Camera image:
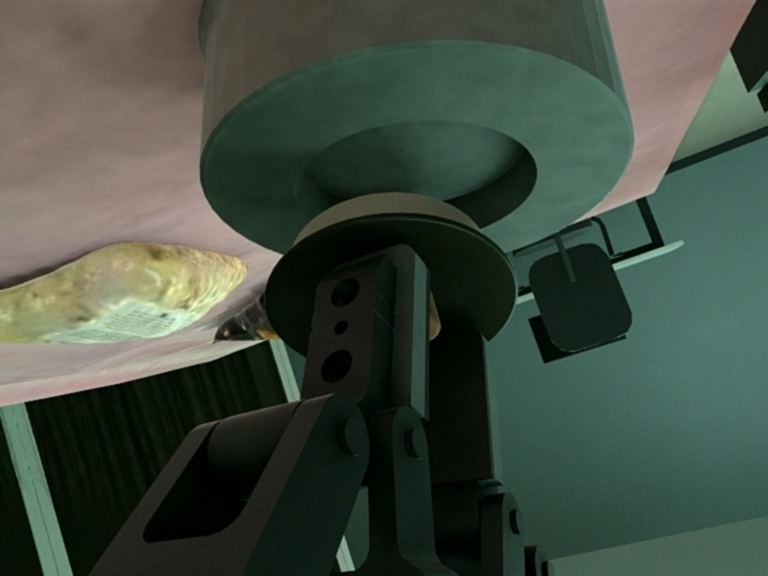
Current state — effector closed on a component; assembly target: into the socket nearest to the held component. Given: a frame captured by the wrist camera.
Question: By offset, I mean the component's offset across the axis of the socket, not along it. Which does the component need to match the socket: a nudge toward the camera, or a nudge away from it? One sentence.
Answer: It needs a nudge toward the camera.
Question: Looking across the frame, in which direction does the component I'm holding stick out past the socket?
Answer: To the left.
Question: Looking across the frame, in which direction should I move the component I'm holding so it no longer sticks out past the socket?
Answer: To the right.
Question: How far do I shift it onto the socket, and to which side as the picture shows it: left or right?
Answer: 8.0 mm to the right
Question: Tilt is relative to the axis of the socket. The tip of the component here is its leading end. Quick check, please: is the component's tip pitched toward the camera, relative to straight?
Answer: No
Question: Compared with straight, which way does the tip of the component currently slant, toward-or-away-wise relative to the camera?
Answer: Away from the camera
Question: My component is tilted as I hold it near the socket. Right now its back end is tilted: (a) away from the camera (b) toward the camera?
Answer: b
